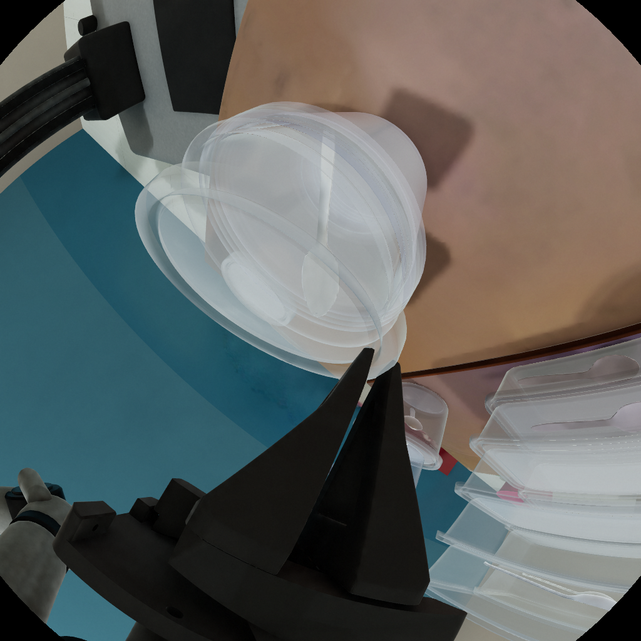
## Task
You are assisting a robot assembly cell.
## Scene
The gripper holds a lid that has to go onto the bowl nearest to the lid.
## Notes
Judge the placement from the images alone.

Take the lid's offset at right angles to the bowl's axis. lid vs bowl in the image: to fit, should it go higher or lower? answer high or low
high
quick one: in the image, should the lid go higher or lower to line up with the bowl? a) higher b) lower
a
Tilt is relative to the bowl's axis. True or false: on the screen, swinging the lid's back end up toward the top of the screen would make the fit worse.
False
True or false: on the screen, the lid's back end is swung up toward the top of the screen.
False
